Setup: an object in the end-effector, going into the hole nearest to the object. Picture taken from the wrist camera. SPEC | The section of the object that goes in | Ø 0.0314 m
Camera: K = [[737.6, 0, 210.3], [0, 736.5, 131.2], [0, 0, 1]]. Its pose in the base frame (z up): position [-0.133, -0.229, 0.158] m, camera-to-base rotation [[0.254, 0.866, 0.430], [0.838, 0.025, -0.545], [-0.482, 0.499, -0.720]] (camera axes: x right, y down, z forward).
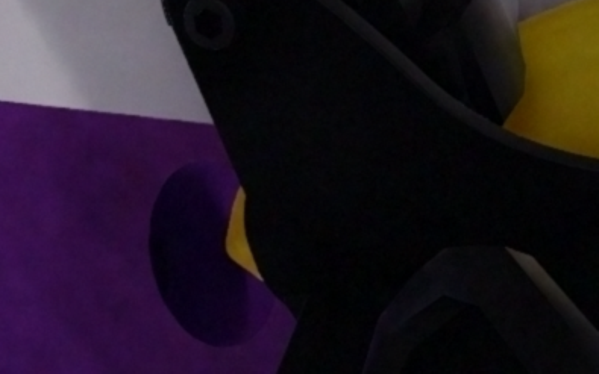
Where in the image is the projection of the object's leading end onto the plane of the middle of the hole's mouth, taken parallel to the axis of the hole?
[207, 255]

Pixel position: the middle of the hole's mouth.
[219, 251]

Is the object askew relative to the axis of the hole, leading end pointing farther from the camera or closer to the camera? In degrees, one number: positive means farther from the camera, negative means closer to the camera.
-21

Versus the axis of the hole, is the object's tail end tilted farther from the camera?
yes

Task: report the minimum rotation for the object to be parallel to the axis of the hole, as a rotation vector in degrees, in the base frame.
[21, 7, 2]

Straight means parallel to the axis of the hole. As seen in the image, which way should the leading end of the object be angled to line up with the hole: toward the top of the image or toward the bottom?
top

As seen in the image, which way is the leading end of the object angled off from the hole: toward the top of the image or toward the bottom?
bottom

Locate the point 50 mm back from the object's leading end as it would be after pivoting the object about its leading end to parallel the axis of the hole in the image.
[500, 193]

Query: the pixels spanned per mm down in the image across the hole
5.4

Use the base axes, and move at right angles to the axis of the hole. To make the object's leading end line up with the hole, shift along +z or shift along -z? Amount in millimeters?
-z, 3 mm

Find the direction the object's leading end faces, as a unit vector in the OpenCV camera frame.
[-0.86, 0.40, 0.32]

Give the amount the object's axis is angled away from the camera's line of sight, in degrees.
69°

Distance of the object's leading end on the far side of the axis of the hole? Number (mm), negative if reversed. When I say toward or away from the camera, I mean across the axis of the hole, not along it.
-4

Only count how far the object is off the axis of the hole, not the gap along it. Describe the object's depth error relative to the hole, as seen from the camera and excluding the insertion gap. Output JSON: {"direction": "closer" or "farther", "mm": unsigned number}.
{"direction": "closer", "mm": 4}

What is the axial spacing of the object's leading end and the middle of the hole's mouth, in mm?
5 mm

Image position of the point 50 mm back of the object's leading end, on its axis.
[506, 140]

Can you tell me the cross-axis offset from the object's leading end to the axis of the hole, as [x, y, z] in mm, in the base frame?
[1.4, 0.5, -3.2]

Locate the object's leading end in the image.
[228, 250]
